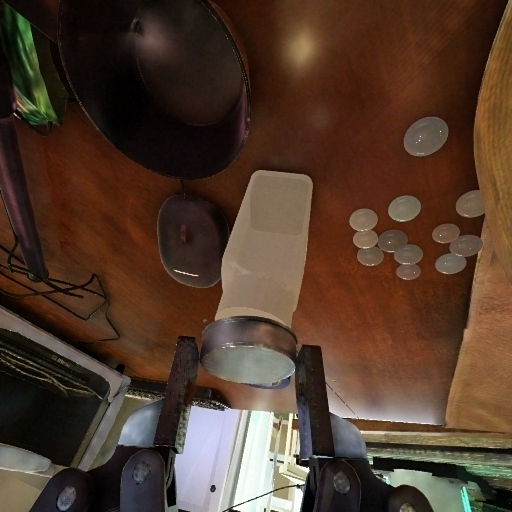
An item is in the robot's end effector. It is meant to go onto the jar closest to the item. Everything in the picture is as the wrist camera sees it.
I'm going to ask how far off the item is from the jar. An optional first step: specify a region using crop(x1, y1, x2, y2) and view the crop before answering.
crop(180, 250, 330, 400)
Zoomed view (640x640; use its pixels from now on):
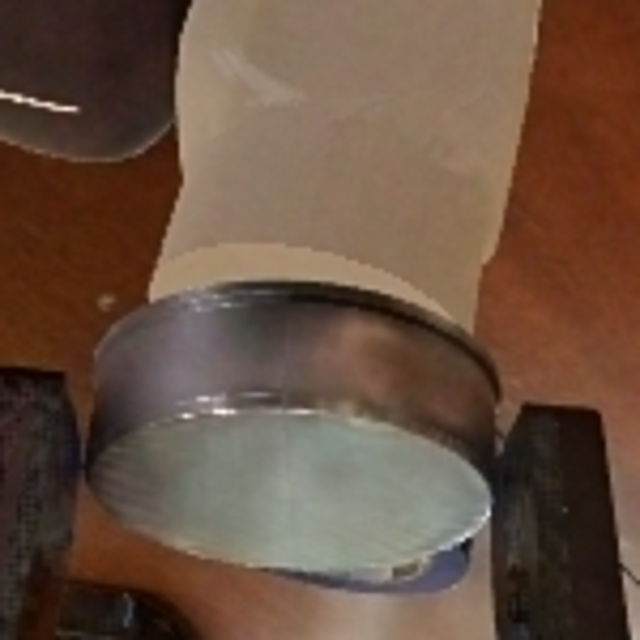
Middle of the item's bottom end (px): (296, 385)
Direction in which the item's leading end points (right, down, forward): [0.05, -0.73, 0.68]
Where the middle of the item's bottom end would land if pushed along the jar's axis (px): (312, 316)
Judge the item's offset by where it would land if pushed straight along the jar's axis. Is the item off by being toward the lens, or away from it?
Toward the lens, 4.7 mm.
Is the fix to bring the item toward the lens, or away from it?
Away from the lens, 4.7 mm.
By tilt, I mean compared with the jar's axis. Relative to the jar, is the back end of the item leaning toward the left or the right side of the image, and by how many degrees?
Toward the right side, 8 degrees
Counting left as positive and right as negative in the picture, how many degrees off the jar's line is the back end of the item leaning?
-8°
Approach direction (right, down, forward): [0.20, -0.73, 0.65]
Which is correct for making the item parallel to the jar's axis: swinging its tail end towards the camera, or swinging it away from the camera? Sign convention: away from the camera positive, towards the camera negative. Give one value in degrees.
2
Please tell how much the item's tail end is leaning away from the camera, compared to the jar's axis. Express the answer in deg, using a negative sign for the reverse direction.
-2
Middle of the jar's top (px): (306, 334)
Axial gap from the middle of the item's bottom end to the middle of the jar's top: 8.3 mm
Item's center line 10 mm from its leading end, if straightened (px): (275, 477)
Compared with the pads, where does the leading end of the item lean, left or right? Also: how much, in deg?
0 degrees
